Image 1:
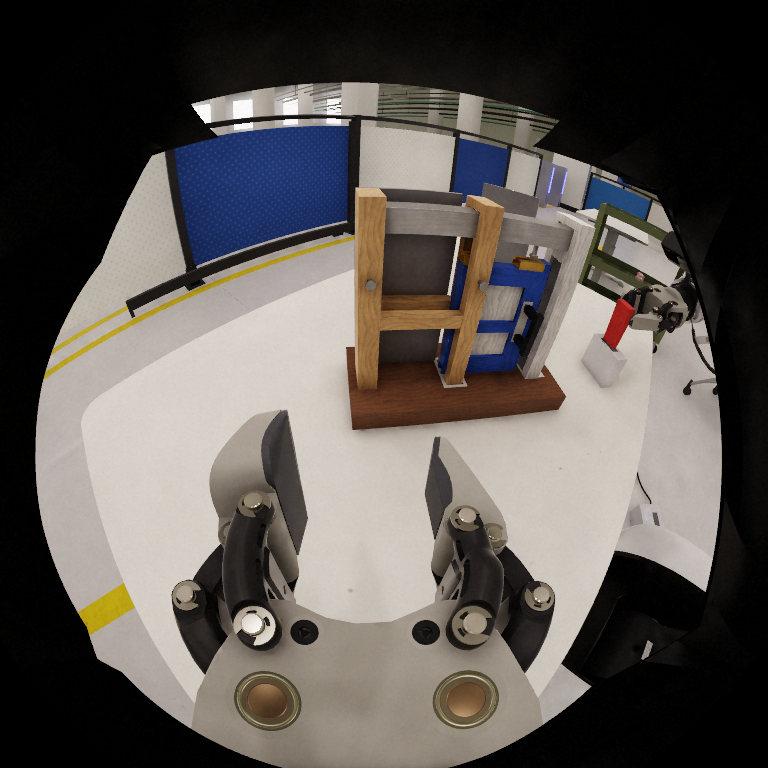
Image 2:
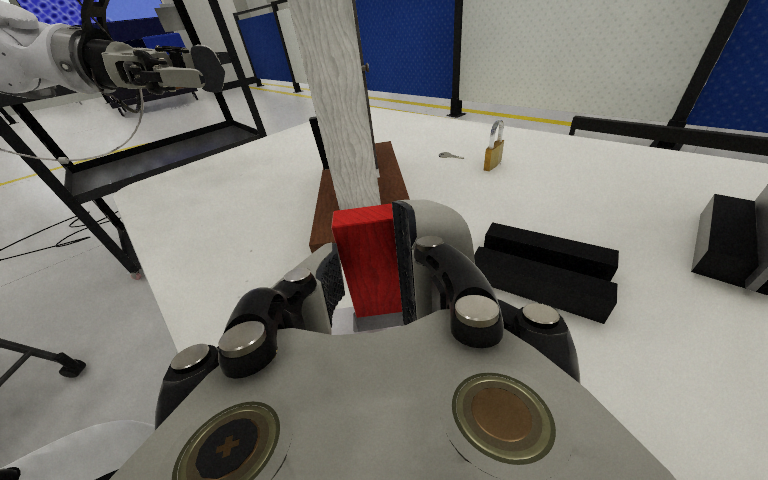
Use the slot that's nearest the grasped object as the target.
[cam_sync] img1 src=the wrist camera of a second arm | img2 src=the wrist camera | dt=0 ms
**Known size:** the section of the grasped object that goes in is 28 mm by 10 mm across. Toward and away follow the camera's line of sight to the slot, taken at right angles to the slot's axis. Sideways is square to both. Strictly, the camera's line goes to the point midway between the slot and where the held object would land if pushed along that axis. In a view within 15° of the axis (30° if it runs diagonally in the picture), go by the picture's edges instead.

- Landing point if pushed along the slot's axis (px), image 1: [608, 344]
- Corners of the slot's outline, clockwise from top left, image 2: [353, 312], [405, 304], [409, 324], [353, 332]
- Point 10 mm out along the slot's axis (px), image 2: [378, 307]
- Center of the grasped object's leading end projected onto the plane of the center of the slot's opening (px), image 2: [380, 314]
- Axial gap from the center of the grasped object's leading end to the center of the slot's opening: 2 mm
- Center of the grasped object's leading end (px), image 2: [380, 312]
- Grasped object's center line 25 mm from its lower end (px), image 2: [374, 282]
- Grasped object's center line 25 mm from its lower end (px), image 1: [615, 329]
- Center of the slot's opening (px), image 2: [380, 318]
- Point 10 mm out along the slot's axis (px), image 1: [612, 339]
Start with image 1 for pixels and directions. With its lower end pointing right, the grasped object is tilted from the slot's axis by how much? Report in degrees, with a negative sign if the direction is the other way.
1
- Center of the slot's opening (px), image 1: [609, 344]
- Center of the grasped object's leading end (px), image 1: [609, 343]
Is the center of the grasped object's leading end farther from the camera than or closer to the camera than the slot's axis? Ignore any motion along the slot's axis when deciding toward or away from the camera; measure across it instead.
Closer
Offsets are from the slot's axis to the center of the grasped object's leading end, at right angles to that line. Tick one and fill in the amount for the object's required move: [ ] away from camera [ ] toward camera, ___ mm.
Away from camera, 2 mm
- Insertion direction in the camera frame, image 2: [0.12, 0.78, 0.62]
